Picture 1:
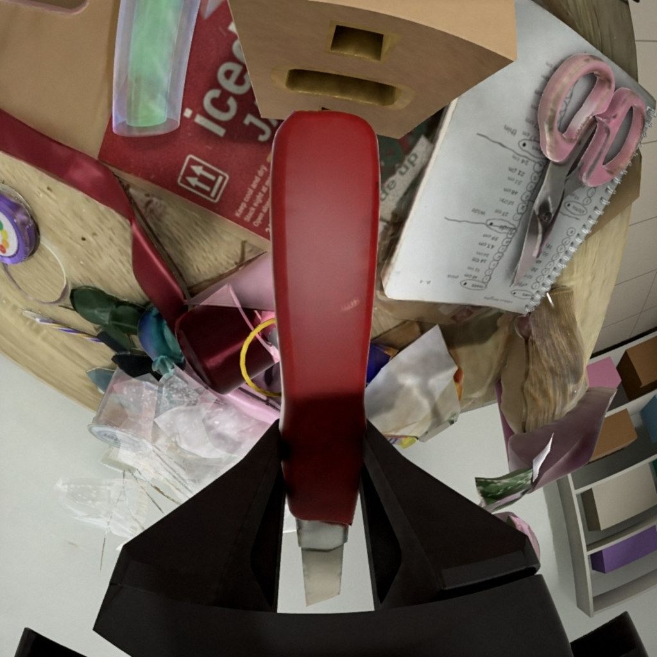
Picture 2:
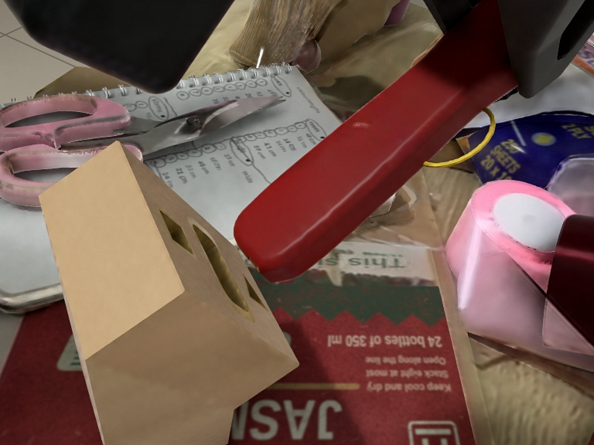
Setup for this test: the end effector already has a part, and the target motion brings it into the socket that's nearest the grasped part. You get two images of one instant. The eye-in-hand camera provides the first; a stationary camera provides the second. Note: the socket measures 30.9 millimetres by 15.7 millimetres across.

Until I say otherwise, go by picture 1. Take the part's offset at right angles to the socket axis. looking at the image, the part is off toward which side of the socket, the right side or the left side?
the left side

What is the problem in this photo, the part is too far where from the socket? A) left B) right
A

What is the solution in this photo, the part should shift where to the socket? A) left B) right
B

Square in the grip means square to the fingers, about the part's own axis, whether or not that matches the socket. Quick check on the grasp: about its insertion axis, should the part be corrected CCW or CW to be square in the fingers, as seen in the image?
CCW

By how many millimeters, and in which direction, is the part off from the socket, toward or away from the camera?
1 mm away from the camera

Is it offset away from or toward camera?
Away

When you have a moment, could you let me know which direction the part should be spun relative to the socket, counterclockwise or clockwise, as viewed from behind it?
Counterclockwise

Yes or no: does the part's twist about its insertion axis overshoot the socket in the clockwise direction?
Yes

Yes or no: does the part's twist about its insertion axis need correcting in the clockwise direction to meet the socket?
No

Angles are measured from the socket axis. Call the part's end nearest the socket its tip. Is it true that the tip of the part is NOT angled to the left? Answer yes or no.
no

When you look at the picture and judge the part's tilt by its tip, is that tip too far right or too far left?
The tip is too far left.

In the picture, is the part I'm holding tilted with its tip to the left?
Yes
